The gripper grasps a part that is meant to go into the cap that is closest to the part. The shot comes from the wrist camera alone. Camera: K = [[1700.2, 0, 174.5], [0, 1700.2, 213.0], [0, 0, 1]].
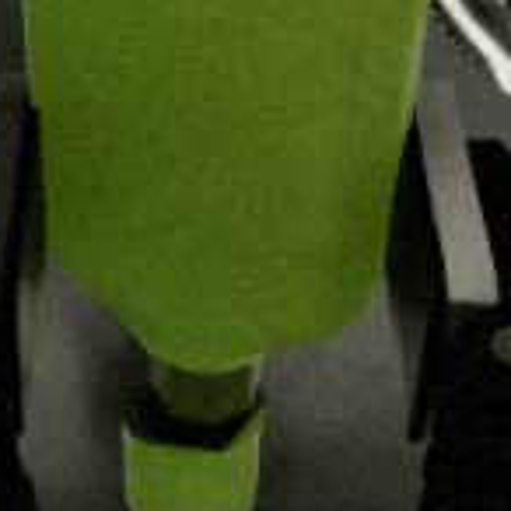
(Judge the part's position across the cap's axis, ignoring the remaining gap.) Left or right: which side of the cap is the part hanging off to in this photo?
right
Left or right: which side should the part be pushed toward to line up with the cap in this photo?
left
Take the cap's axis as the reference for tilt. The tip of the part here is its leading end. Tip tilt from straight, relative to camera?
11° away from the camera.
